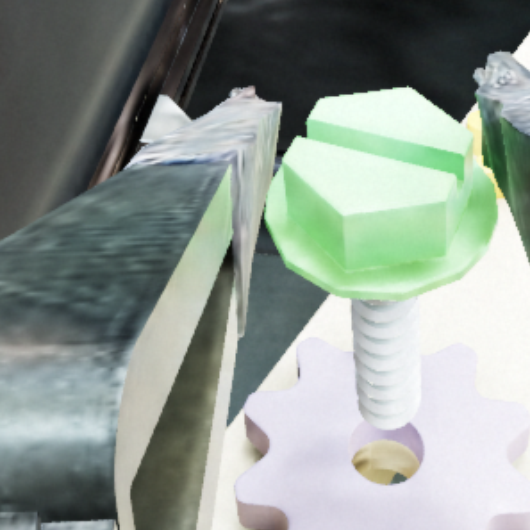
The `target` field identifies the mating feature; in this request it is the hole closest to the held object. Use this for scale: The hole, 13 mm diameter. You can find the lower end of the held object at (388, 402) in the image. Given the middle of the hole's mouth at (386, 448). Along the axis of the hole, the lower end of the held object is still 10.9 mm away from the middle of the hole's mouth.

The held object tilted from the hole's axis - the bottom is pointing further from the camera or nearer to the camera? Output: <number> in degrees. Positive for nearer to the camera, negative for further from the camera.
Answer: 0
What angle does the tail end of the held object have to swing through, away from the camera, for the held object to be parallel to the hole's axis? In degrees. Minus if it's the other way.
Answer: 0
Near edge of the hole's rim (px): (385, 484)
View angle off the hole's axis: 31 deg
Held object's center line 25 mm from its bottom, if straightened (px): (391, 310)
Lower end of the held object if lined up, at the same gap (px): (387, 412)
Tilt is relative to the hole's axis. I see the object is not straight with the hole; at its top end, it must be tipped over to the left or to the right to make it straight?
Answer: It must be tipped to the right.
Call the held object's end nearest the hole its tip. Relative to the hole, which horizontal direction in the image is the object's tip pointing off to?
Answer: Right
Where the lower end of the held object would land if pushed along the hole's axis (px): (387, 438)
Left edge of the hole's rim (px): (348, 445)
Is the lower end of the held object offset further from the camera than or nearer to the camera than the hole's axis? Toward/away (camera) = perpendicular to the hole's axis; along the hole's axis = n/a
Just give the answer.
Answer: Further
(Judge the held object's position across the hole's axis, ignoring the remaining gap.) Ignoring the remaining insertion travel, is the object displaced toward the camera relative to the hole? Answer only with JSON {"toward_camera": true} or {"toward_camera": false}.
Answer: {"toward_camera": false}
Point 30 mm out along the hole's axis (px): (389, 342)
